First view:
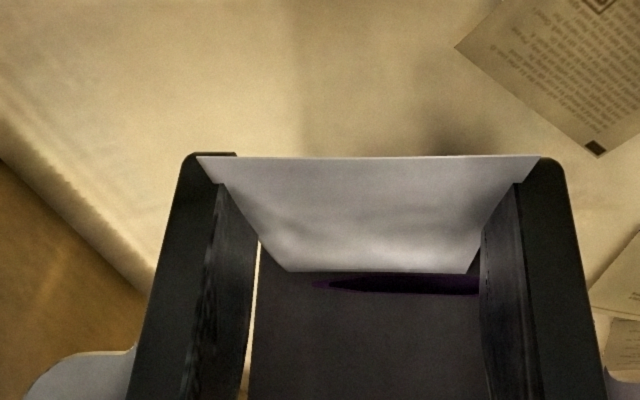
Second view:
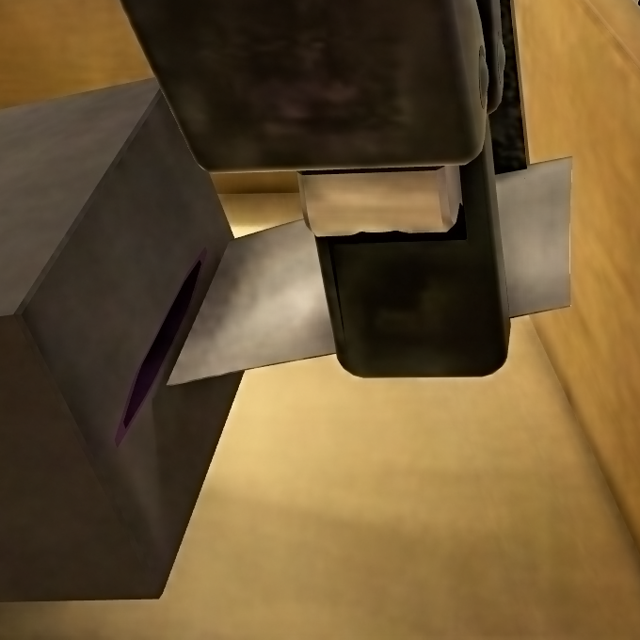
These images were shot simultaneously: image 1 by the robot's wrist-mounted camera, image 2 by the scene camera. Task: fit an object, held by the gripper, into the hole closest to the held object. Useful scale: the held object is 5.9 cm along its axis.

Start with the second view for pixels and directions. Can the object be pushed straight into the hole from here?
No. Tilt the object's tail end 5.7° down in the image, pivoting on its leading end. Shift the object 3.7 mm down in the image and 8.9 mm closer to the camera. Then slide it straight in.
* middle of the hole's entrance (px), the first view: (419, 284)
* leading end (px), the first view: (374, 272)
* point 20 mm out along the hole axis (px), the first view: (428, 253)
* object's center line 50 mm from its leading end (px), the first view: (360, 186)
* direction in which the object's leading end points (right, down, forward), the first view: [0.13, 0.34, 0.93]
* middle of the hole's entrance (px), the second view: (165, 336)
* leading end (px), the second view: (198, 308)
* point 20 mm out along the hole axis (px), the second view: (290, 322)
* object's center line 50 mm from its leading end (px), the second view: (511, 233)
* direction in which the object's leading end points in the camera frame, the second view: [-0.89, 0.25, 0.39]
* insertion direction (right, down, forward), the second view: [-0.91, 0.15, 0.38]
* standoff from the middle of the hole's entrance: 1.7 mm
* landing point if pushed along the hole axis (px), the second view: (188, 309)
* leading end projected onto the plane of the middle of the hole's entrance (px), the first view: (374, 274)
